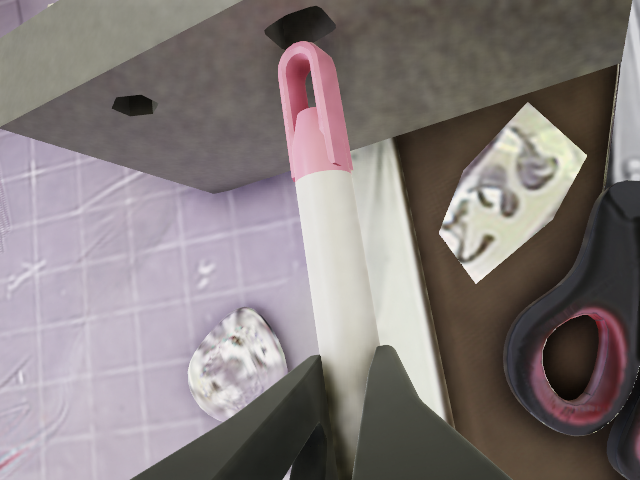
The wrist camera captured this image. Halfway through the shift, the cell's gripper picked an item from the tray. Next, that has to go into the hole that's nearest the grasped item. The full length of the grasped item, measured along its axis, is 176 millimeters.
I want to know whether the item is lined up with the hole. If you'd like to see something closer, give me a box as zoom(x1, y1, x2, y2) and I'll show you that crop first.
zoom(160, 0, 460, 300)
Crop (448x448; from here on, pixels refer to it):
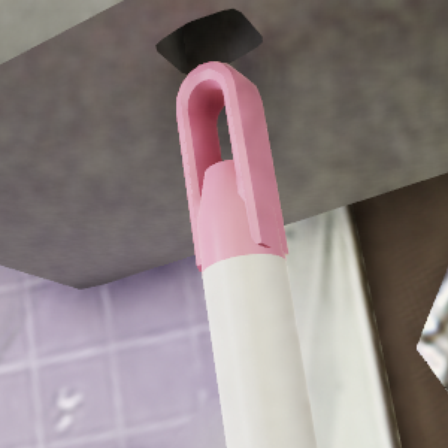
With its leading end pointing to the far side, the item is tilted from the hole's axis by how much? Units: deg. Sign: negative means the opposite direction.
0
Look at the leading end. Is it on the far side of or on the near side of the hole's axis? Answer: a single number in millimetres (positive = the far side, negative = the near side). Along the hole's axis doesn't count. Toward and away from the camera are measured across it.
2.9
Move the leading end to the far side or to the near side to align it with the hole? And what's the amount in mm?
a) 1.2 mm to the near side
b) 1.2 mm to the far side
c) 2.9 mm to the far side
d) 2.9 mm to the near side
d
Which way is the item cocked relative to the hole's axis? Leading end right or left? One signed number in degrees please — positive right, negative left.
0
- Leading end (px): (214, 72)
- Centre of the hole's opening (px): (209, 44)
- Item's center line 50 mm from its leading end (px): (261, 379)
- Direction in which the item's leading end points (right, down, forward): [-0.15, -0.97, 0.20]
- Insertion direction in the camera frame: [-0.14, -0.97, 0.20]
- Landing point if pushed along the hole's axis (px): (211, 54)
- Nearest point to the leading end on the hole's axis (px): (212, 62)
